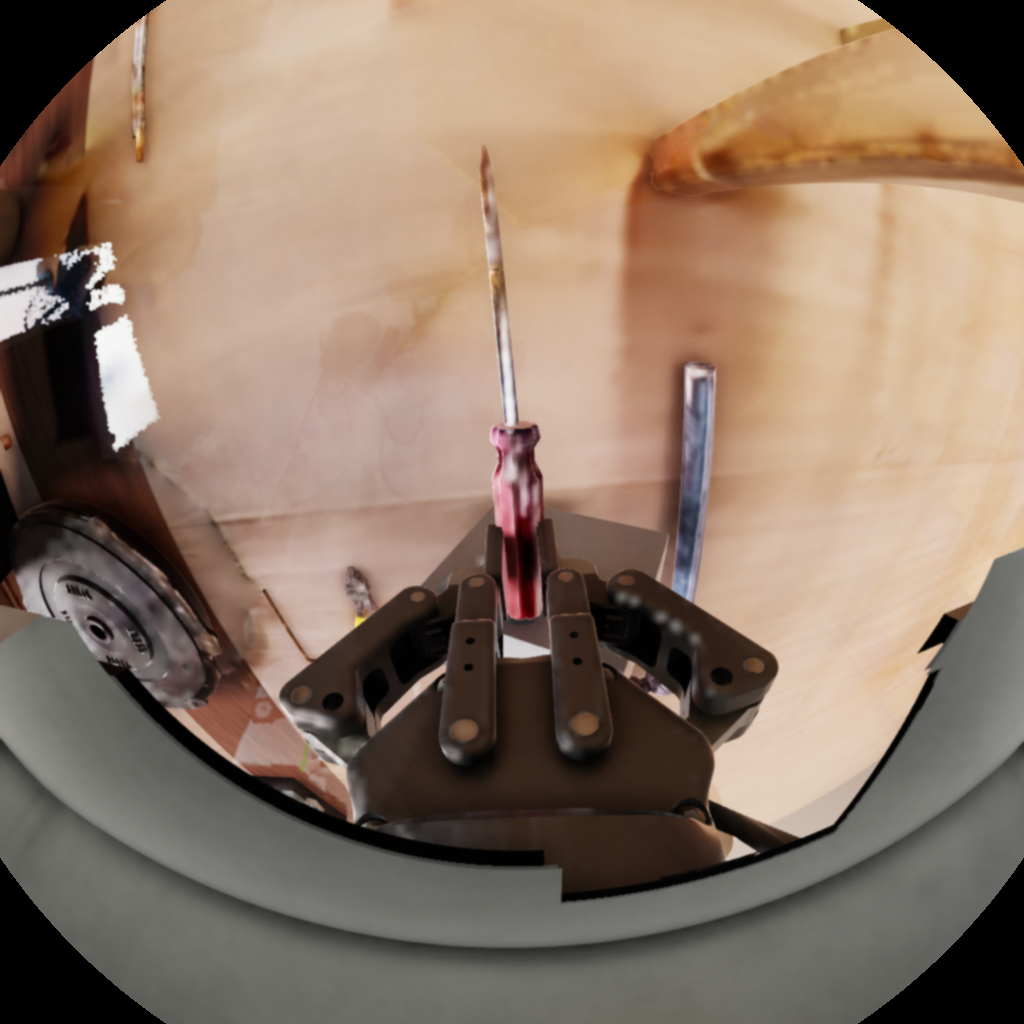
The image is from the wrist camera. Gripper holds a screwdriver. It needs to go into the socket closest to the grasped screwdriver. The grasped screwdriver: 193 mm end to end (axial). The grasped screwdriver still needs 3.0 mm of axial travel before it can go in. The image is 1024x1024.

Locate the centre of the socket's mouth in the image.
(520, 607)
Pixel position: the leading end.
(524, 610)
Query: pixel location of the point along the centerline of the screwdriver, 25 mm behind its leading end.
(521, 563)
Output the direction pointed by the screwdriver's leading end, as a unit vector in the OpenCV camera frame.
[0.07, 0.92, 0.39]
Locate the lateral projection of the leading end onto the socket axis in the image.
(520, 602)
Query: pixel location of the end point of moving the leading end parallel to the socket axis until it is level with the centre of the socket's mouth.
(525, 615)
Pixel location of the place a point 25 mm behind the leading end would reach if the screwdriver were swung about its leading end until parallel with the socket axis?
(521, 570)
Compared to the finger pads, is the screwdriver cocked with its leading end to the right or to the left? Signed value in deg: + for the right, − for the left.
-1
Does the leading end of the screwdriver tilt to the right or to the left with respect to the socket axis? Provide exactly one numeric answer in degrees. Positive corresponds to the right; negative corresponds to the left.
-1
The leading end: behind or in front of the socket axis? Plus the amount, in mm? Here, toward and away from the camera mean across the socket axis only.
5.4 mm in front
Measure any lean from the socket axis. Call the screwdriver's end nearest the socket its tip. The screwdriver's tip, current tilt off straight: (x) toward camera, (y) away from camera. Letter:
x
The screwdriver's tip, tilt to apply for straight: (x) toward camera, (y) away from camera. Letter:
y
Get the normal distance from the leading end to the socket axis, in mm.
5.6
